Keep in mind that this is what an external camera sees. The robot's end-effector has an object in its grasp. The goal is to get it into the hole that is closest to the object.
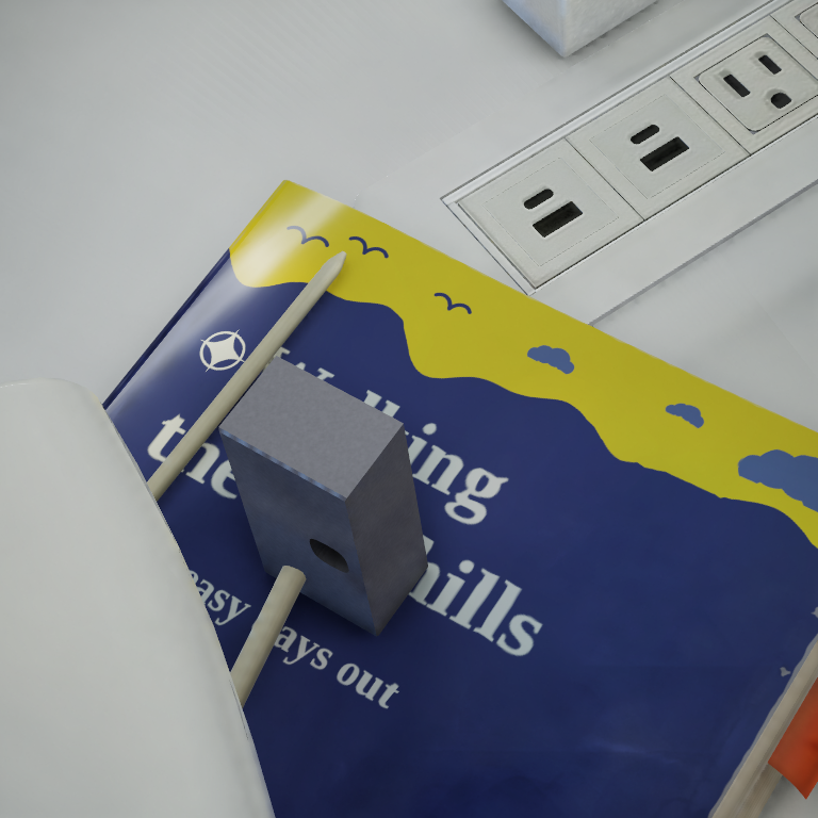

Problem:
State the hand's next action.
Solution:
Swing the object's tail end 10° left, pivoting on its leading end. Move the object 4 mm right. Then push it straight in.

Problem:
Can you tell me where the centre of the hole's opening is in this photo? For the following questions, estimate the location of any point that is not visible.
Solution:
(329,555)

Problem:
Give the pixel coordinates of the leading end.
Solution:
(295,571)

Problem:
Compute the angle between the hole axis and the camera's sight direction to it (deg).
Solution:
72°

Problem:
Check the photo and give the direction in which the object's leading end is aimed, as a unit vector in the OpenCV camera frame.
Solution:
[0.41, -0.83, 0.37]

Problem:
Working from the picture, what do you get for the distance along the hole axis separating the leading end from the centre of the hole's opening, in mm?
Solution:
8 mm

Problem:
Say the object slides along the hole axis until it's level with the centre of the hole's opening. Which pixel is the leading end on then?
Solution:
(316,543)

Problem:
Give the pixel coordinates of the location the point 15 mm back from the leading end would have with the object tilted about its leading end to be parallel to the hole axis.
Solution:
(254,625)
